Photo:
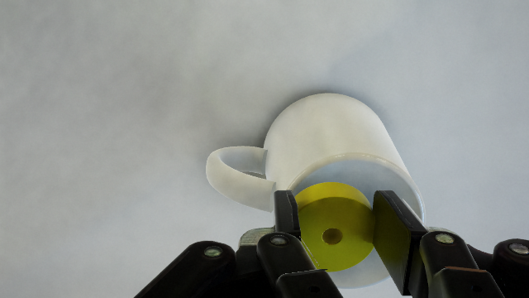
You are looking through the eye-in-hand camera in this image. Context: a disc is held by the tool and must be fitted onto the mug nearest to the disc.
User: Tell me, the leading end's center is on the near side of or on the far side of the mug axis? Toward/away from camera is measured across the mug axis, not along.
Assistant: Near side

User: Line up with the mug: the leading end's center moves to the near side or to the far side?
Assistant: Far side

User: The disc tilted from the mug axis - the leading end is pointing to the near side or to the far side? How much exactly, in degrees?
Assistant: 11.3 degrees to the near side

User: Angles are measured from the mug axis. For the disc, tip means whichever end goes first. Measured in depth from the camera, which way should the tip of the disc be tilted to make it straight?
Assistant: Away from the camera

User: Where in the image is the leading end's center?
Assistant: [327, 219]

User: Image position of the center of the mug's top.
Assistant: [350, 224]

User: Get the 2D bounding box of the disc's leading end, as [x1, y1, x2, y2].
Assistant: [283, 181, 371, 254]

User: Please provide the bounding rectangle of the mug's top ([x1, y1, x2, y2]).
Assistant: [290, 166, 412, 277]

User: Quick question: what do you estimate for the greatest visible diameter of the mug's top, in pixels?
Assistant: 122

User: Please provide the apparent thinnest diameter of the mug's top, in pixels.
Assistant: 110

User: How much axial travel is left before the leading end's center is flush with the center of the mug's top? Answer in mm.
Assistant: 10.0 mm

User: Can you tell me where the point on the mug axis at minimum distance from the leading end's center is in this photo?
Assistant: [354, 234]

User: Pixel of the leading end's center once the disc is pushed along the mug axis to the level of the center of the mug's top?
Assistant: [325, 209]

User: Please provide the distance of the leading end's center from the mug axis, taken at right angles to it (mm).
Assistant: 13.1
